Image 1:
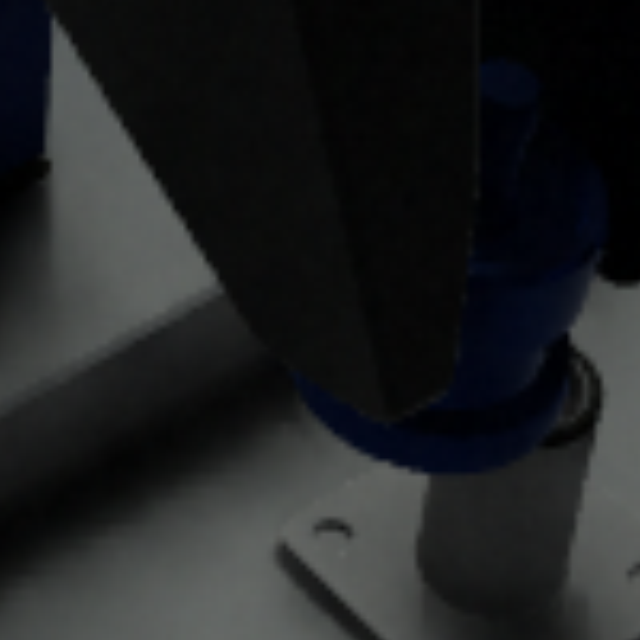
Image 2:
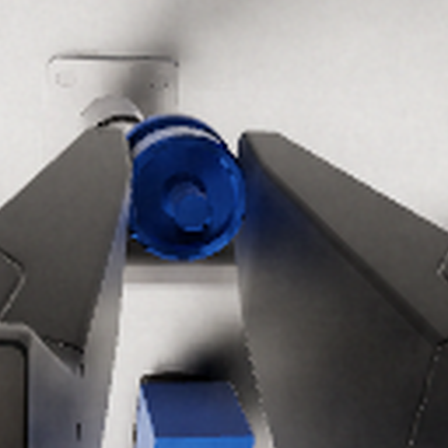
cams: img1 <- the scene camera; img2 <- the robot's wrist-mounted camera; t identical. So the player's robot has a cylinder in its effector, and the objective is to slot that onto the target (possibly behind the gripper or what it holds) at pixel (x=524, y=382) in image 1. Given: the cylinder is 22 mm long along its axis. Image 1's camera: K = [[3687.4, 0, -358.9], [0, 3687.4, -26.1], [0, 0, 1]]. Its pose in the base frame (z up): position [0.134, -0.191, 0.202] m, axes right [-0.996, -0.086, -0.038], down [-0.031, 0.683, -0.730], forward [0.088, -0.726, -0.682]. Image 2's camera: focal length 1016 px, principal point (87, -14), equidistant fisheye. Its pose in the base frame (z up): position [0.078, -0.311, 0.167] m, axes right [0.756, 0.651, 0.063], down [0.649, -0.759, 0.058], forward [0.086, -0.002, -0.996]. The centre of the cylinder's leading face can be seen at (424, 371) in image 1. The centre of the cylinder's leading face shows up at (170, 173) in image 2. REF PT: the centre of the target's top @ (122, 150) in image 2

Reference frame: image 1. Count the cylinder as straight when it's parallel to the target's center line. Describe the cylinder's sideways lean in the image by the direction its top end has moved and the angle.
Right, 5°
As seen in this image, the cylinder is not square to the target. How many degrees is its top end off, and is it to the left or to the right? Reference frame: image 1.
5 degrees, to the right
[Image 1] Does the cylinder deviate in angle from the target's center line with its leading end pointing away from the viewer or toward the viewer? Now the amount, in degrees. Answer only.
0 degrees
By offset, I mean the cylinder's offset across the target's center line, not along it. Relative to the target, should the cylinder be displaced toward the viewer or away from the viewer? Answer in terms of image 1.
Away from the viewer
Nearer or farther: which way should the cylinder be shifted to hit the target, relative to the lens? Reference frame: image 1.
Farther
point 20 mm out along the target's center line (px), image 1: (574, 118)
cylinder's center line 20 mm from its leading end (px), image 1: (500, 111)
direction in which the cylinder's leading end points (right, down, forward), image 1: [-0.04, 0.71, 0.70]
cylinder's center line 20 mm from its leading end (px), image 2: (191, 209)
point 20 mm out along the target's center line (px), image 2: (141, 193)
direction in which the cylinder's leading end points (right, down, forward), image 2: [-0.02, 0.01, 1.00]
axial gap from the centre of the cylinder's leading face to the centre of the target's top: 2.6 mm
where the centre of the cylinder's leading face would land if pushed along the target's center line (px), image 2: (167, 168)
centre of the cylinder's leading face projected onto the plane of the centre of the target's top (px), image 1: (418, 403)
